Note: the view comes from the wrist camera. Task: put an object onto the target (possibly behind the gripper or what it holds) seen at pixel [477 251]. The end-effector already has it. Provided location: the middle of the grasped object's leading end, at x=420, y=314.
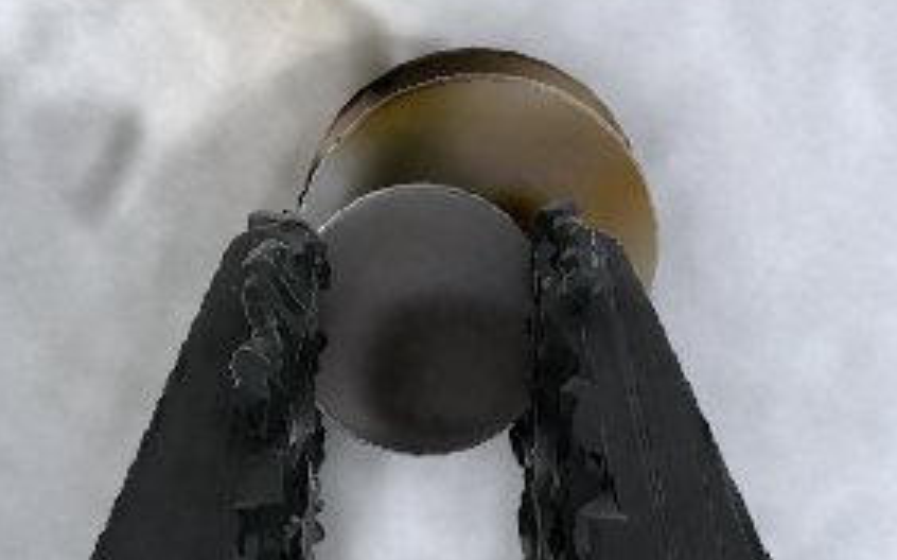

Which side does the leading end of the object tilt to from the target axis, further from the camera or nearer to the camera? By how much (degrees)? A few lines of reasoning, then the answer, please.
If it were straight, the object would be seen about 22° from end-on
It's seen about 8° from end-on
Its back end leans 22 - 8 = 14° nearer to the camera, so its leading end points further from the camera
Final answer: 14° further

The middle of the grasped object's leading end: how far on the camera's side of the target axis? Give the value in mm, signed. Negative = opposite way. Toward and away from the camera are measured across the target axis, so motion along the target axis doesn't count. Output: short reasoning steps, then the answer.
Leading end at x=420, y=314, target at x=477, y=251
Gap along the axis ≈ 3.6 mm
Pushed straight on, it lands at x=419, y=293
Its miss has a component of 38.2 px further from the camera
Scale that way ≈ 14.12 px/mm
Offset = 38.2 / 14.12 = 2.7 mm
Final answer: -2.7

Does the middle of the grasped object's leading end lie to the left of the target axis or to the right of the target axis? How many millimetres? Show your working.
Leading end at x=420, y=314, target at x=477, y=251
Gap along the axis ≈ 3.6 mm
Pushed straight on, it lands at x=419, y=293
Its miss has a component of 60.9 px to the left
Scale that way ≈ 15.19 px/mm
Offset = 60.9 / 15.19 = 4.0 mm
Final answer: 4.0 mm left
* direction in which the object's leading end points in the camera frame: [0.08, -0.08, 0.99]
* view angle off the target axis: 20°
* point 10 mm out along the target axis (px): x=484, y=309
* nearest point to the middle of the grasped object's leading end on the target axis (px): x=479, y=270
